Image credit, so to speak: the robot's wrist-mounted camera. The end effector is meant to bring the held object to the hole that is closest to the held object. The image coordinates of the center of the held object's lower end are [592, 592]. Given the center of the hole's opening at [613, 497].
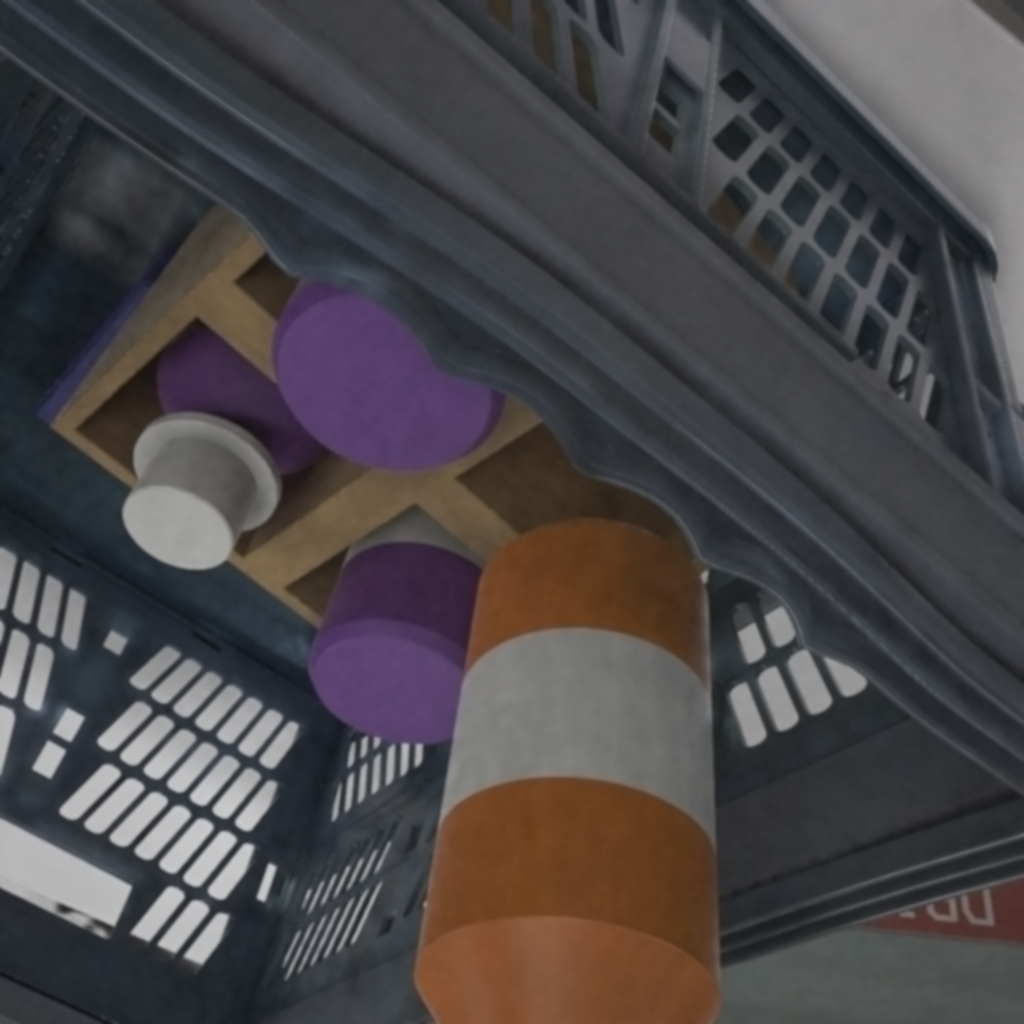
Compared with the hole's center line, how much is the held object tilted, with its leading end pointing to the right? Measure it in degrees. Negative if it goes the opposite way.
-4

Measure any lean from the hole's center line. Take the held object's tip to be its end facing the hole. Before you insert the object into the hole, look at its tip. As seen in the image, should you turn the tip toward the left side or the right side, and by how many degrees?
The right side, 4 degrees

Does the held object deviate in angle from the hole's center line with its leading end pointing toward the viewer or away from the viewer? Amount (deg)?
1° toward

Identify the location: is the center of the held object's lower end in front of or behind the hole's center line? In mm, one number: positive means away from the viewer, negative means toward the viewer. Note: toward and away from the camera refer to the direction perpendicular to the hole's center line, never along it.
-7

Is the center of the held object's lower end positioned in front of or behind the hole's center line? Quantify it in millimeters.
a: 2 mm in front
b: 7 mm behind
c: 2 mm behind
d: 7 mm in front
d

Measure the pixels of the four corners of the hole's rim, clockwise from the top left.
[454, 476], [629, 363], [778, 519], [601, 608]

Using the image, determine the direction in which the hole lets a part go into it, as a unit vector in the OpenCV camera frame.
[0.17, -0.66, 0.73]

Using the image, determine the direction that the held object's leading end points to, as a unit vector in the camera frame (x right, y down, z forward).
[0.10, -0.68, 0.73]

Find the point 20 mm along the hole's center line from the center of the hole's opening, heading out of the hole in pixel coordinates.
[602, 566]

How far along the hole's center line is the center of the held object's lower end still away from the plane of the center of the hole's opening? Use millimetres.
33 mm

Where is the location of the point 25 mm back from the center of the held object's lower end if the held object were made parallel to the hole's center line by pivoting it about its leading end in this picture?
[574, 703]

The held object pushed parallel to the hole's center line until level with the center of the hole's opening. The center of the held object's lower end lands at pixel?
[612, 471]
